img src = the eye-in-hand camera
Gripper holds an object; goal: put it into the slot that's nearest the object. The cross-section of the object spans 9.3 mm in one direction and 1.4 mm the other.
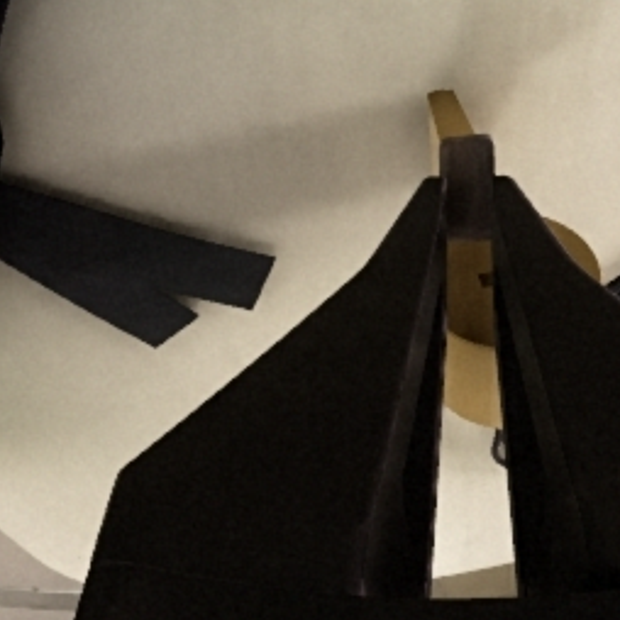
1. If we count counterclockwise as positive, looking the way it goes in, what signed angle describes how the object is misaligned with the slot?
-12°
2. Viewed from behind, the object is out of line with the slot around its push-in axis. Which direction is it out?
Clockwise
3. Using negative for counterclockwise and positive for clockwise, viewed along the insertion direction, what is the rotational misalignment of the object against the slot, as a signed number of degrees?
+12°
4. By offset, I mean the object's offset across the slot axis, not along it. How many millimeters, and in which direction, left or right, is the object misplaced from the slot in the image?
7.2 mm, left
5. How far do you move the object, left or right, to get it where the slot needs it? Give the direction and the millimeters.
7.2 mm right
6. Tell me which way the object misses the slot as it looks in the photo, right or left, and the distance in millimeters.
Left, 7.2 millimeters
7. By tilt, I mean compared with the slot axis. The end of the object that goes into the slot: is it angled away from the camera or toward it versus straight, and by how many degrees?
Toward the camera, 7°
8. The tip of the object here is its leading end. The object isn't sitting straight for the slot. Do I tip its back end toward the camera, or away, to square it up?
Toward
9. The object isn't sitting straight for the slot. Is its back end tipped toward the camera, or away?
Away
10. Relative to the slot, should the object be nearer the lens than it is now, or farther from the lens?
Farther
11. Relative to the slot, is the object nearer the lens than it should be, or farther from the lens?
Nearer
